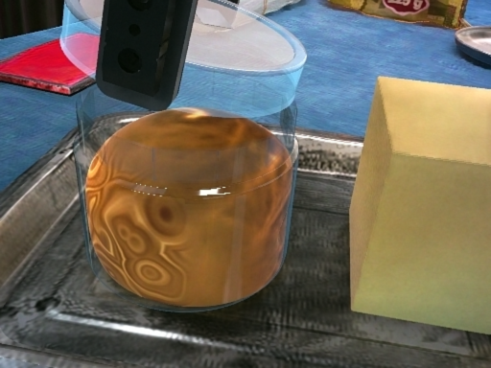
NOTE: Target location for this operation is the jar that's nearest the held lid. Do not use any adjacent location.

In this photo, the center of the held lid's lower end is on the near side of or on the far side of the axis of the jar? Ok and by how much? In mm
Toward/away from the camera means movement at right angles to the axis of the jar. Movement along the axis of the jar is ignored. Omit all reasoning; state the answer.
far side, 5.2 mm

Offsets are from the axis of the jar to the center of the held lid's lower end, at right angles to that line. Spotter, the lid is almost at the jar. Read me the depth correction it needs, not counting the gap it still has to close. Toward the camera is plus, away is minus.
+5.2 mm

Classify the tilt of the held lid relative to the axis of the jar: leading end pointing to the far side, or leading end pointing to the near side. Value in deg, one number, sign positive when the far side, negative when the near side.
2

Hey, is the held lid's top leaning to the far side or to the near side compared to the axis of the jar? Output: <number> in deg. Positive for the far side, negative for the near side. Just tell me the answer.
-2

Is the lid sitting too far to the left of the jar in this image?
Yes

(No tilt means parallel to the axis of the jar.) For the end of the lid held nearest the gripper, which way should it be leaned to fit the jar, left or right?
left

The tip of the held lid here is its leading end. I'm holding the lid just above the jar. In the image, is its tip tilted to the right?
No

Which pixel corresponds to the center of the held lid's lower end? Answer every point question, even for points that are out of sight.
[183, 59]

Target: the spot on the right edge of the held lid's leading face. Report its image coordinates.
[293, 85]

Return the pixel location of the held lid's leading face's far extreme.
[185, 24]

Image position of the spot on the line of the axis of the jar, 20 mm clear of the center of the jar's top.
[188, 48]

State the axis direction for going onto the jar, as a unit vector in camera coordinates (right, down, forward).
[-0.06, 0.85, 0.52]

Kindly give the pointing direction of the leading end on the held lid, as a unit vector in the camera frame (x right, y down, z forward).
[-0.27, 0.81, 0.52]

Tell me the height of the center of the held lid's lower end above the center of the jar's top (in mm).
14.2 mm

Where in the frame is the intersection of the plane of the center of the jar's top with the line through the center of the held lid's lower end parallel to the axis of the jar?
[183, 97]
